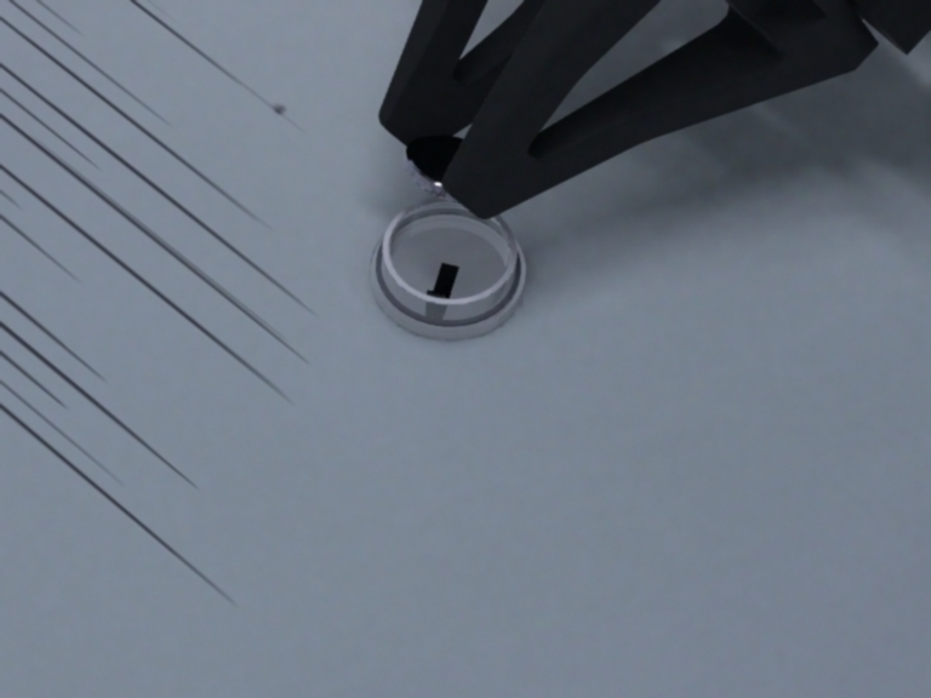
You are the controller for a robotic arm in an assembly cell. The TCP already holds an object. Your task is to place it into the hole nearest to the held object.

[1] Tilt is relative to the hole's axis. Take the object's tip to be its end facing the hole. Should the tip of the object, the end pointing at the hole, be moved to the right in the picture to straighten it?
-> Yes
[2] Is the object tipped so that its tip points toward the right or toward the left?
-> Its tip points toward the left.
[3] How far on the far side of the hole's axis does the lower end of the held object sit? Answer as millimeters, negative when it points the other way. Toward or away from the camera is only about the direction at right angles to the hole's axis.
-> 0
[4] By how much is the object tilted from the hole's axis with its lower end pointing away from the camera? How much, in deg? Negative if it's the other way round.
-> -22
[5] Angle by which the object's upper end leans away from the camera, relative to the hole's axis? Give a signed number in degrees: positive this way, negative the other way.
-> 22
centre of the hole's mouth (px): (449, 249)
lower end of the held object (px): (454, 177)
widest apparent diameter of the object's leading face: 108 px
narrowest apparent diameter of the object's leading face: 53 px
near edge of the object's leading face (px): (456, 206)
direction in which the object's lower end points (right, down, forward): [-0.28, 0.80, 0.52]
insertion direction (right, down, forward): [-0.05, 0.58, 0.81]
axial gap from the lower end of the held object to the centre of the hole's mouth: 22 mm
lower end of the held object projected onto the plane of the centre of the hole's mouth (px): (448, 249)
